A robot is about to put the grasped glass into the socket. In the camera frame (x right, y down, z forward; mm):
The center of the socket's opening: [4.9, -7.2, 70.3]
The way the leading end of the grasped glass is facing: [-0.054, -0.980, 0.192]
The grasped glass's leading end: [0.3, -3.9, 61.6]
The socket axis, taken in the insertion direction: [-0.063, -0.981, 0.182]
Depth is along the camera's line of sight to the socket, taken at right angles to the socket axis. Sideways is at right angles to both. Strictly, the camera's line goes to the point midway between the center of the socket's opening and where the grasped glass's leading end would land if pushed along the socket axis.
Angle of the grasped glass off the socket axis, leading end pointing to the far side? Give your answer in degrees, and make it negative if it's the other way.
0.6

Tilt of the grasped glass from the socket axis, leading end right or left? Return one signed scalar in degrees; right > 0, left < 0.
0.5

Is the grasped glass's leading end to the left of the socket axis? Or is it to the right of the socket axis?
Left

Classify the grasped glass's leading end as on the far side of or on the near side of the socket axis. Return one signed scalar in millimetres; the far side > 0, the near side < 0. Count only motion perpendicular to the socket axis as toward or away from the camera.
-8
